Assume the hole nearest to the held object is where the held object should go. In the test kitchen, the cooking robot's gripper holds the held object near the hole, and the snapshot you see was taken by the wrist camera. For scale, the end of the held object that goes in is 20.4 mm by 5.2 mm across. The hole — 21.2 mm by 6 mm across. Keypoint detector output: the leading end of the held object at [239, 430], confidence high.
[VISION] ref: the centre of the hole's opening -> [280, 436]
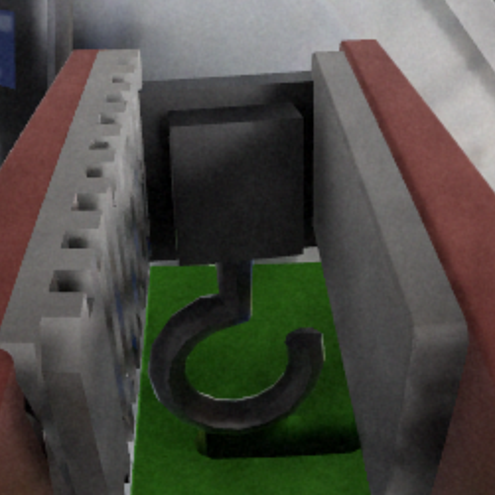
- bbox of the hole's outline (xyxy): [196, 412, 367, 458]
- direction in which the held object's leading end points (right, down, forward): [0.03, 0.97, 0.23]
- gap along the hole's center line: 1.7 mm
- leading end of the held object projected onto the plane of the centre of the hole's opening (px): [239, 437]

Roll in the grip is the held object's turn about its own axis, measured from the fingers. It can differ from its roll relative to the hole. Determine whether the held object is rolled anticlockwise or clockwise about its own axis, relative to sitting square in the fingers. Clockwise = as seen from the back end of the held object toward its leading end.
anticlockwise

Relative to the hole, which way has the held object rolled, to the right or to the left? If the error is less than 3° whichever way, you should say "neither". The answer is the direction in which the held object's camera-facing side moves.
right

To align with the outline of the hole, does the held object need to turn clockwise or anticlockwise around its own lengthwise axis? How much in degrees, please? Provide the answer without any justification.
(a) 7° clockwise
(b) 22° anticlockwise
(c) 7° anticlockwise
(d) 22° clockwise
a

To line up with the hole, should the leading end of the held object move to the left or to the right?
right

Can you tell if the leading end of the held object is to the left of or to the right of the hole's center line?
left

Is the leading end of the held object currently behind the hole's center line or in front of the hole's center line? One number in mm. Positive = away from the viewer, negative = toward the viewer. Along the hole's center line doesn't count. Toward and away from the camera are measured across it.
-0.3

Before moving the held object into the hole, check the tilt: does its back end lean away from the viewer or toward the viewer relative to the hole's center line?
away

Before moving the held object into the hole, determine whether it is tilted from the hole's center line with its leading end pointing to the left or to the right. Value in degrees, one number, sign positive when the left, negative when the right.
-1
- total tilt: 17°
